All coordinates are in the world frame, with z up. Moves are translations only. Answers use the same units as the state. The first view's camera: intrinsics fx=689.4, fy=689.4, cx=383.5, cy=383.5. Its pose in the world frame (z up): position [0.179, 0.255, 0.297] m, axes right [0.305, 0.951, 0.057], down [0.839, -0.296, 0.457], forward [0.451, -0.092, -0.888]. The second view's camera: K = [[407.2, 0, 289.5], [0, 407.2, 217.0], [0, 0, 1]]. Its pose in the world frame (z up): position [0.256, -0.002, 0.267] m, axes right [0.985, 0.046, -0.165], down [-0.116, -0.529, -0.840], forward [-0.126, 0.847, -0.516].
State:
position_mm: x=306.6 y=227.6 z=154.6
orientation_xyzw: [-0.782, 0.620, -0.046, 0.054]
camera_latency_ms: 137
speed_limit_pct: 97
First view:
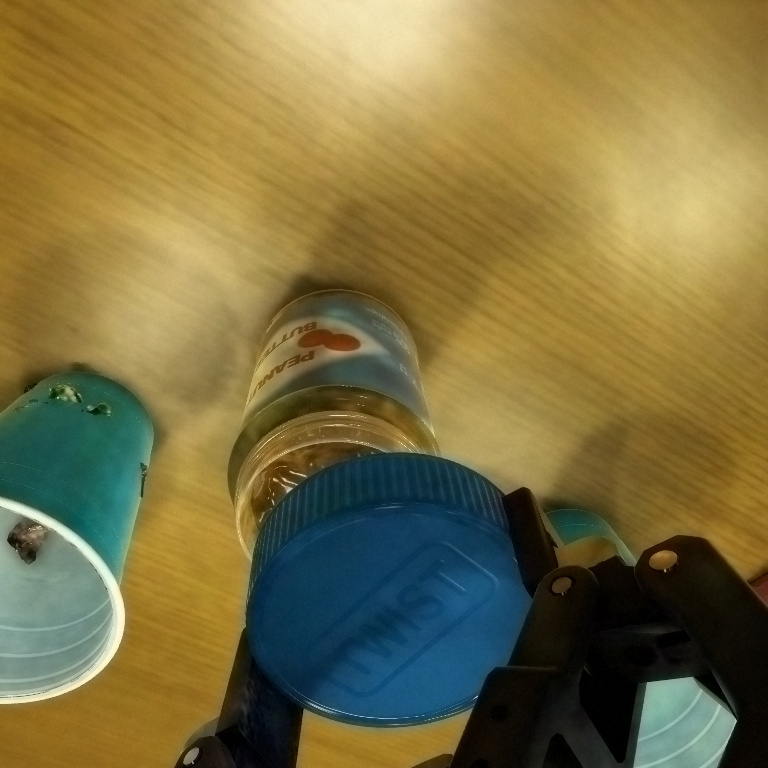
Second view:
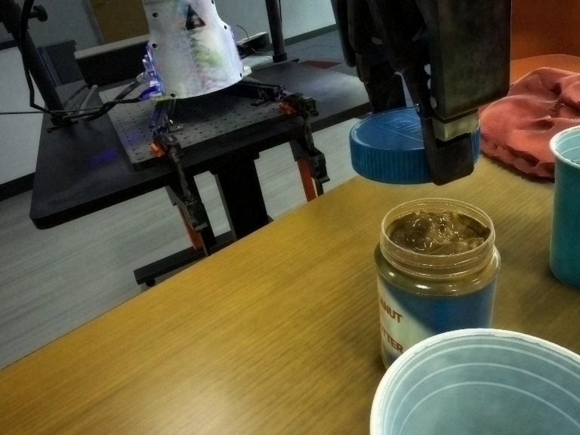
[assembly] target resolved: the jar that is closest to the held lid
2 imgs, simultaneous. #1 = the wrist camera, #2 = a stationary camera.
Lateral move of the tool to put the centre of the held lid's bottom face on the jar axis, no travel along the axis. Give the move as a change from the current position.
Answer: x=9.1 y=-18.7 z=0.0
